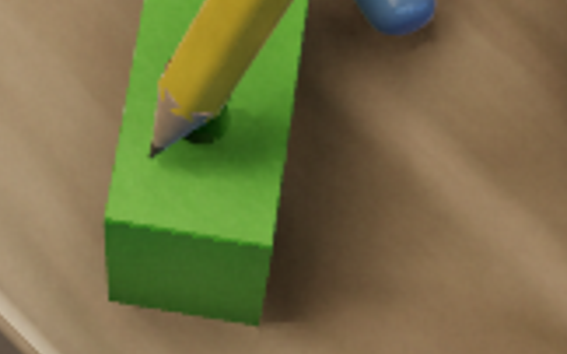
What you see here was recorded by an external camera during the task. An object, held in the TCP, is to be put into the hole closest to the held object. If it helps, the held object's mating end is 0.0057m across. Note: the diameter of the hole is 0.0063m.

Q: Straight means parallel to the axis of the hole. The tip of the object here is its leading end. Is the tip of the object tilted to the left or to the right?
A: The tip is tilted to the left.

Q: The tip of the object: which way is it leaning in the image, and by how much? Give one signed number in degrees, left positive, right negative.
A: 16°

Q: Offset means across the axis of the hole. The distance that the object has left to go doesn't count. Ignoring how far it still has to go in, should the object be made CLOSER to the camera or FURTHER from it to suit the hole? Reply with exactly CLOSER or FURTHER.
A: FURTHER

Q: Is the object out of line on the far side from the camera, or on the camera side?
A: On the camera side, 5.1 mm.

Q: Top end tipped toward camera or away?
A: away

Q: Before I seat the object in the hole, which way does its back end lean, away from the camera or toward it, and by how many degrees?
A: Away from the camera, by 7 degrees.

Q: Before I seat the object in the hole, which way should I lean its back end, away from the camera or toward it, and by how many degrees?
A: Toward the camera, by 7 degrees.

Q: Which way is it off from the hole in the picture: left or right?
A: Left
